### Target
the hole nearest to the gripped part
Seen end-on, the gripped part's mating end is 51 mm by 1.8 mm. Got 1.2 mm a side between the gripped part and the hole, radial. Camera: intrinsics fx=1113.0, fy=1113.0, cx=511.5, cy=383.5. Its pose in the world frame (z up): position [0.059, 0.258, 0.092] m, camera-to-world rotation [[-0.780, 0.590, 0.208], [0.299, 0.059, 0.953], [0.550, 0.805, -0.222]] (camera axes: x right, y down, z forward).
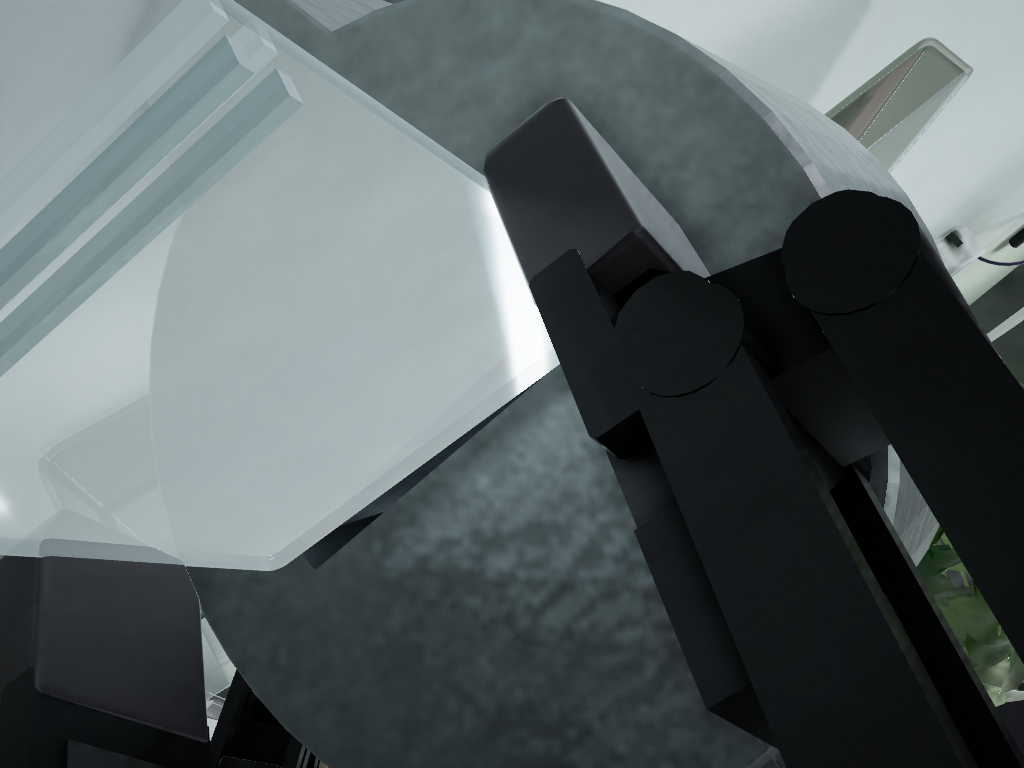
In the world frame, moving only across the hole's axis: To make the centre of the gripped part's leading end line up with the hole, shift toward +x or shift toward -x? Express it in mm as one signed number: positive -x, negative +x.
-1.8
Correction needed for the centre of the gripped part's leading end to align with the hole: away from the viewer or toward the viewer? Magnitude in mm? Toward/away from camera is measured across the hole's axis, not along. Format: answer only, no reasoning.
Away, 2.4 mm
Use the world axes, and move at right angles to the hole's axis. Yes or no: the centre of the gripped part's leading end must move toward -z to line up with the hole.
Yes
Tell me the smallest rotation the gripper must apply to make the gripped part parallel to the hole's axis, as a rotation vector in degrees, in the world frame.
[-12, -3, 9]
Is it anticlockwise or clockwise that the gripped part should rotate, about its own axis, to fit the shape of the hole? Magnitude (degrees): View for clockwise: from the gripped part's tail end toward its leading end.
Anticlockwise, 1°
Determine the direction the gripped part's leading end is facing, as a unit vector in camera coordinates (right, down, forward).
[0.47, 0.18, 0.86]
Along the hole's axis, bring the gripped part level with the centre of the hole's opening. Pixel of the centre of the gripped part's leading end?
[473, 431]
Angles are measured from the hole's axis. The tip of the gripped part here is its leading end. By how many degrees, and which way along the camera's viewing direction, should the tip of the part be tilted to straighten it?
4° toward the camera
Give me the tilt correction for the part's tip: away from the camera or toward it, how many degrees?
Toward the camera, 4°
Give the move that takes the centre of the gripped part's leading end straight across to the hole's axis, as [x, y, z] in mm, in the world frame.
[1.8, 0.4, -1.8]
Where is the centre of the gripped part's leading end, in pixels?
[447, 438]
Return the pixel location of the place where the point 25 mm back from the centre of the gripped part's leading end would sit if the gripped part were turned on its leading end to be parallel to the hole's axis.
[289, 477]
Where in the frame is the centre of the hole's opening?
[453, 428]
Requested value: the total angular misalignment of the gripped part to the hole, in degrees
16°
